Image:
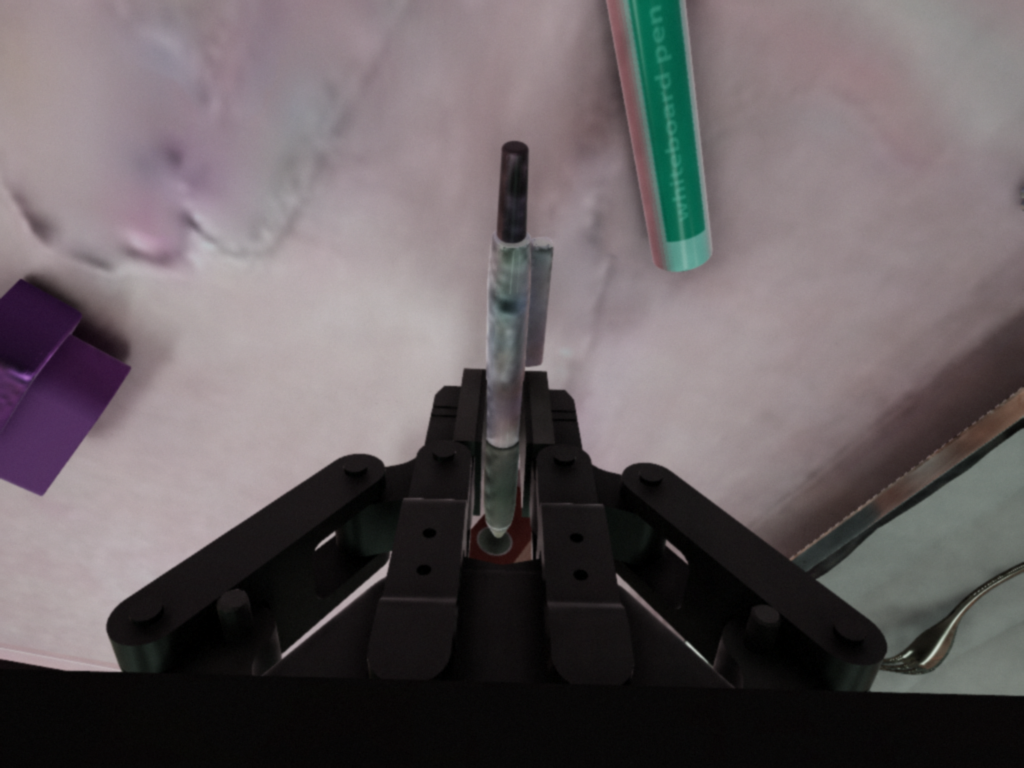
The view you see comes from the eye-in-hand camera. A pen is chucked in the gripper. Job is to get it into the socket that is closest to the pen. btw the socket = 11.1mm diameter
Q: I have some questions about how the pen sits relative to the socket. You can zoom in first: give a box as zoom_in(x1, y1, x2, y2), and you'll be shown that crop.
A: zoom_in(450, 450, 570, 570)
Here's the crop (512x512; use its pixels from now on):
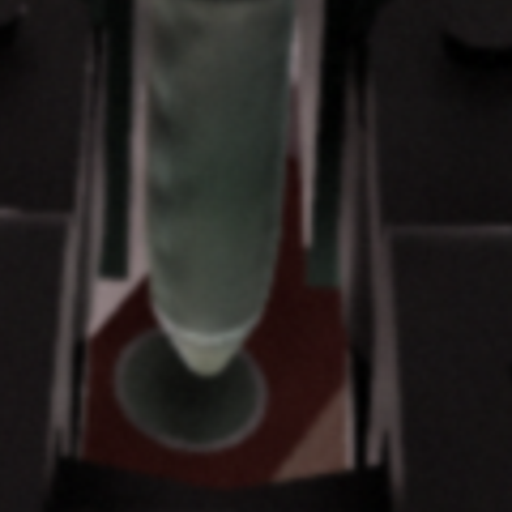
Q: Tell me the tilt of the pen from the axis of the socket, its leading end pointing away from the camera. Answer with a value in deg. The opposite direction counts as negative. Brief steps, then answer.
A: Leading end at (206, 360)
30 mm back along its center line: (214, 139)
If it were straight, that would be at (280, 107)
The difference has a component of 43.7 px closer to the camera
At about 9.89 px/mm, that's 43.7 / 9.89 = 4.4 mm
Its back end leans asin(4.4 / 30) = 8° that way, so its leading end points farther from the camera
Answer: 8
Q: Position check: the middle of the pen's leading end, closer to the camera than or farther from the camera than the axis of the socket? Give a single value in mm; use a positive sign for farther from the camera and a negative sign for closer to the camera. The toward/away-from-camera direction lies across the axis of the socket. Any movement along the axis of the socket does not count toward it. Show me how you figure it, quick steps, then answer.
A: Leading end at (206, 360), socket at (190, 386)
Gap along the axis ≈ 4.3 mm
Pushed straight in, it lands at (196, 393)
Its miss has a component of 4.5 px closer to the camera
Scale that way ≈ 9.82 px/mm
Offset = 4.5 / 9.82 = 0.5 mm
Answer: -0.5
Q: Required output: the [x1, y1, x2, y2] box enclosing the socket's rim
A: [123, 332, 257, 443]
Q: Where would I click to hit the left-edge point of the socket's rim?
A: (125, 366)
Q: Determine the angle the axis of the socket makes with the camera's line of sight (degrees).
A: 39
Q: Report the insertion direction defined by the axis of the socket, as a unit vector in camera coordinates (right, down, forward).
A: [-0.20, 0.75, 0.63]
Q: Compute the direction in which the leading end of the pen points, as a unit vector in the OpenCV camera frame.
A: [-0.04, 0.69, 0.72]
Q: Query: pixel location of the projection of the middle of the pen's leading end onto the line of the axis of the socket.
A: (200, 353)
